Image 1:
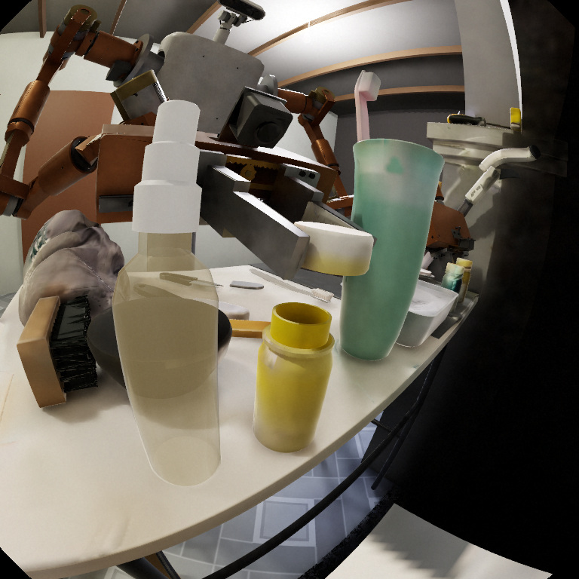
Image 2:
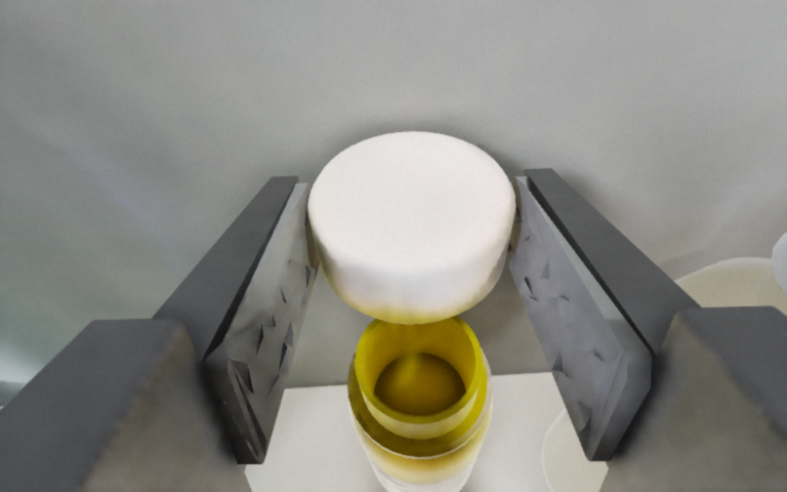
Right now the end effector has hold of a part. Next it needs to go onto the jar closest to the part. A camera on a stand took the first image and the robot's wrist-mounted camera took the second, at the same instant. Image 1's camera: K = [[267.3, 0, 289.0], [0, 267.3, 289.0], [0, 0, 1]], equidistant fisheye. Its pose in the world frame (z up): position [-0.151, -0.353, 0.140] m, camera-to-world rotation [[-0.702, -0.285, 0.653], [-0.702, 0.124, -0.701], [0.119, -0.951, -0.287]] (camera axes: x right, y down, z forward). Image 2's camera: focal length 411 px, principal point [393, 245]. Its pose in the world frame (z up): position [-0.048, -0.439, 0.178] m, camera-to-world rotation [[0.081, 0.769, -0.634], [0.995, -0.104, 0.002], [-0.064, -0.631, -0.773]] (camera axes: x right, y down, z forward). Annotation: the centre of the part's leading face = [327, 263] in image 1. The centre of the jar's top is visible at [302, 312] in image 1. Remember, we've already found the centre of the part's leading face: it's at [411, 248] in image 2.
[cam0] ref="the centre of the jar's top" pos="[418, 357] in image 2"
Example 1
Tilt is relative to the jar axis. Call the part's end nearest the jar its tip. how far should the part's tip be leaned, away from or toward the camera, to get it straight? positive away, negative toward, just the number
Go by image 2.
+2°

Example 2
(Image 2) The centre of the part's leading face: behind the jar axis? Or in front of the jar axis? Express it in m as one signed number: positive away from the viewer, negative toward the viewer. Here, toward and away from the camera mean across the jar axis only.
0.0094

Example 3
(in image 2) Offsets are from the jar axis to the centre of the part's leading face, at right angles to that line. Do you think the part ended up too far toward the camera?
No

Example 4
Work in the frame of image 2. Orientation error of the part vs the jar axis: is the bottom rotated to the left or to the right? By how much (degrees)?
1° left
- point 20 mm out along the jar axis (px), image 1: [308, 267]
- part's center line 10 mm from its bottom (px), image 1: [332, 238]
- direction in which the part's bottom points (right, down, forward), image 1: [-0.13, 0.94, 0.33]
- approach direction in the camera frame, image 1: [-0.12, 0.95, 0.29]
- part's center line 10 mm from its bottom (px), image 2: [410, 206]
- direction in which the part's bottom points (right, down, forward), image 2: [0.04, 0.66, 0.75]
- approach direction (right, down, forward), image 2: [0.06, 0.63, 0.77]
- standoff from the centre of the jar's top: 0.0237 m
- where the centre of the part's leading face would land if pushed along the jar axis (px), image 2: [414, 316]
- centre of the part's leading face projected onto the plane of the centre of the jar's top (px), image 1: [318, 320]
